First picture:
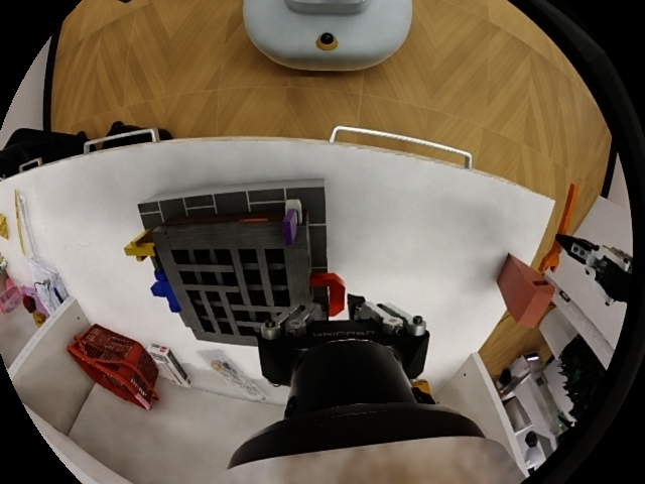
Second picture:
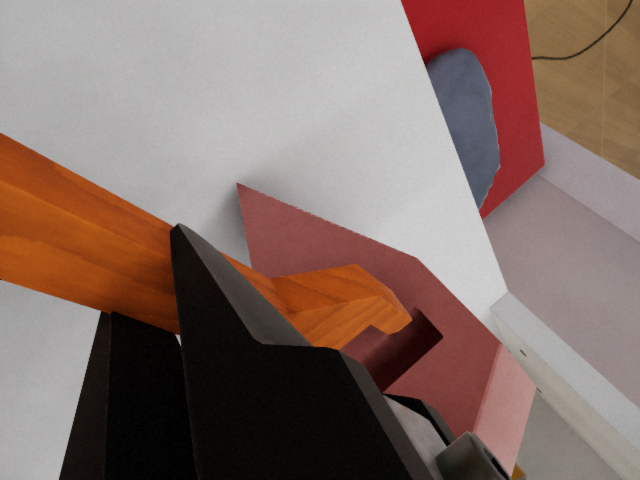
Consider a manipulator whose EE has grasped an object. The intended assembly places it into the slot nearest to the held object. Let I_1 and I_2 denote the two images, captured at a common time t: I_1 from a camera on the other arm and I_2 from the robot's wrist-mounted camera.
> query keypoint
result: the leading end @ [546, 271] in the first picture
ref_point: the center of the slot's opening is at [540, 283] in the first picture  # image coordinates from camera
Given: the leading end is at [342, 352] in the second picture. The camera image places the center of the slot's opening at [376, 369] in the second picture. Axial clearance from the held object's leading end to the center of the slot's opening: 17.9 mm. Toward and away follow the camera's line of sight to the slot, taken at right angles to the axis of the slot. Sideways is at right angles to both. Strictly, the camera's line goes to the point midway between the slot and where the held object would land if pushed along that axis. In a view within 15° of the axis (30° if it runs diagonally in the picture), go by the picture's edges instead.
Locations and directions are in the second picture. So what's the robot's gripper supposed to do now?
Roll the object 5° anticlockwise, as seen from its tail end. Then push it straight in.
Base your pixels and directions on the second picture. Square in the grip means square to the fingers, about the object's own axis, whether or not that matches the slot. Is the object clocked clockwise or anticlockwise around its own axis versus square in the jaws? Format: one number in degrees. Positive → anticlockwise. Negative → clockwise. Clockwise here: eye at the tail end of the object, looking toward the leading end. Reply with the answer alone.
-3
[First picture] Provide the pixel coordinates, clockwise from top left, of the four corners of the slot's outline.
[531, 281], [544, 280], [549, 284], [536, 286]
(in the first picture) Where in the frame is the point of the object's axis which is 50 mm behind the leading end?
[560, 235]
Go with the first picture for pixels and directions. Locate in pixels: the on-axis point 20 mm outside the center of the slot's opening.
[547, 269]
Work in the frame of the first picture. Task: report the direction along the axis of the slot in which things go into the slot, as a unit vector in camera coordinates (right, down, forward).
[-0.04, 0.89, 0.46]
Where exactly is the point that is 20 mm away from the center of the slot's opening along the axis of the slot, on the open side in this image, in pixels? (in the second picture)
[337, 349]
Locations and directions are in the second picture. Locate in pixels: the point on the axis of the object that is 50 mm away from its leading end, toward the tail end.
[152, 271]
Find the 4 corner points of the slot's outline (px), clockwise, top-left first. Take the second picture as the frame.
[313, 399], [415, 305], [444, 337], [335, 435]
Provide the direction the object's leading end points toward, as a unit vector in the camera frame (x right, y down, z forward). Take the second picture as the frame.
[0.50, 0.38, 0.78]
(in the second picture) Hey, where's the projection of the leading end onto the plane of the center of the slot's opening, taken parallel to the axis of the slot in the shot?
[376, 370]
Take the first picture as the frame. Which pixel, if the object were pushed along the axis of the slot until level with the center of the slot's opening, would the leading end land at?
[540, 283]
